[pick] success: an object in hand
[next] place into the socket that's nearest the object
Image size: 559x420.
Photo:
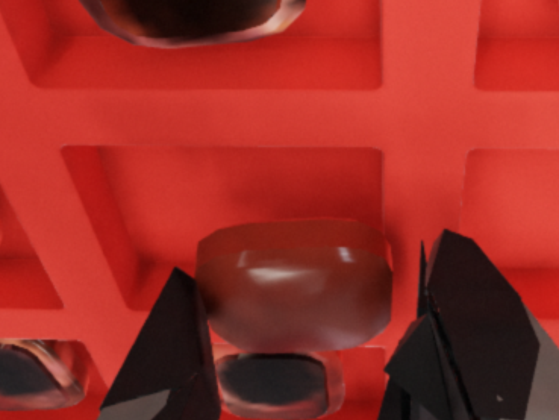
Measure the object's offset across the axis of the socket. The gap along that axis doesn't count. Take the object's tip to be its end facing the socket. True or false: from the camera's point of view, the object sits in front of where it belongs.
False
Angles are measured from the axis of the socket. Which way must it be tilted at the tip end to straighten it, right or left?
right
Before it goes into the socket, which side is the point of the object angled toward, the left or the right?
It's angled toward the left.
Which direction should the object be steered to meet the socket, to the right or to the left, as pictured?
It should be steered to the left.
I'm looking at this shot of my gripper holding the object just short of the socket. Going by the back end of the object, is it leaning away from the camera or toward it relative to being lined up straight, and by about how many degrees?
Away from the camera, 6°
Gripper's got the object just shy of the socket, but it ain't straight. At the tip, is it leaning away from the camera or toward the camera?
Toward
